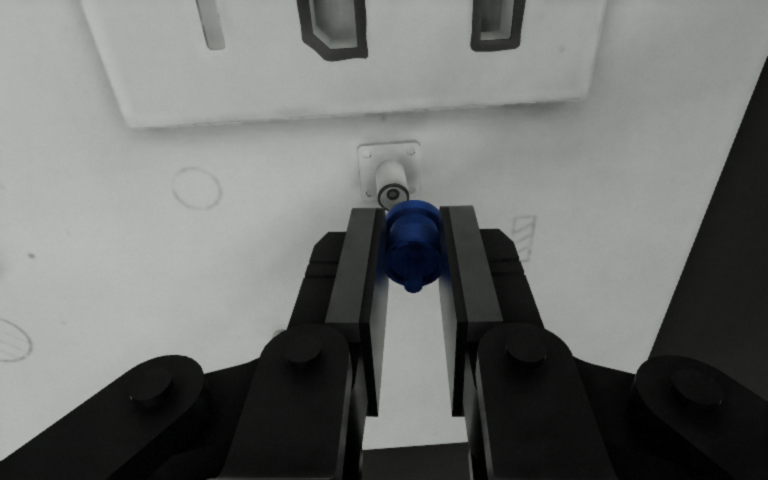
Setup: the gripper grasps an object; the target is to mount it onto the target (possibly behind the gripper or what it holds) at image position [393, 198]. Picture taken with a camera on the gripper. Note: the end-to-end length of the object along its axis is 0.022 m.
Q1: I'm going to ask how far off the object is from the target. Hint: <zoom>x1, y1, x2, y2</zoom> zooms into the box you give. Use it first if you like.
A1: <zoom>340, 150, 500, 310</zoom>
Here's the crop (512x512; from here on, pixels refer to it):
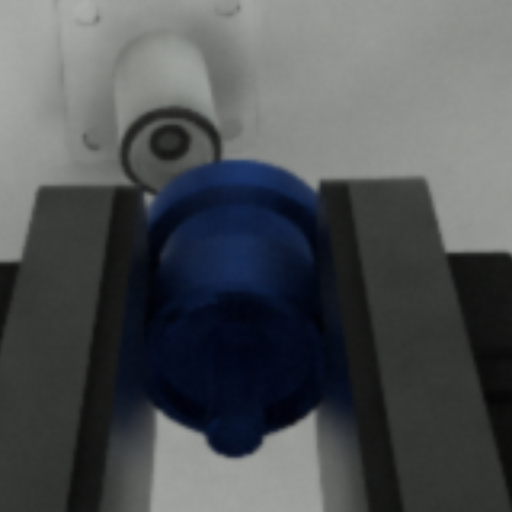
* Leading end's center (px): (236, 239)
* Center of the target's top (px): (171, 155)
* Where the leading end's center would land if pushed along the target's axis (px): (220, 155)
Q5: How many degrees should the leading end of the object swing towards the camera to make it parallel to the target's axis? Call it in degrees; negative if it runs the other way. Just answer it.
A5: -1
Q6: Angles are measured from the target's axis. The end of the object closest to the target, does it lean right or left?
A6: It leans right.
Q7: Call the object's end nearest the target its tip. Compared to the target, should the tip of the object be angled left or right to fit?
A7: Left.
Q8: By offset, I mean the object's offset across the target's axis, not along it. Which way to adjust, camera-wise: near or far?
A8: Near.
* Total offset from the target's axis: 0.0040 m
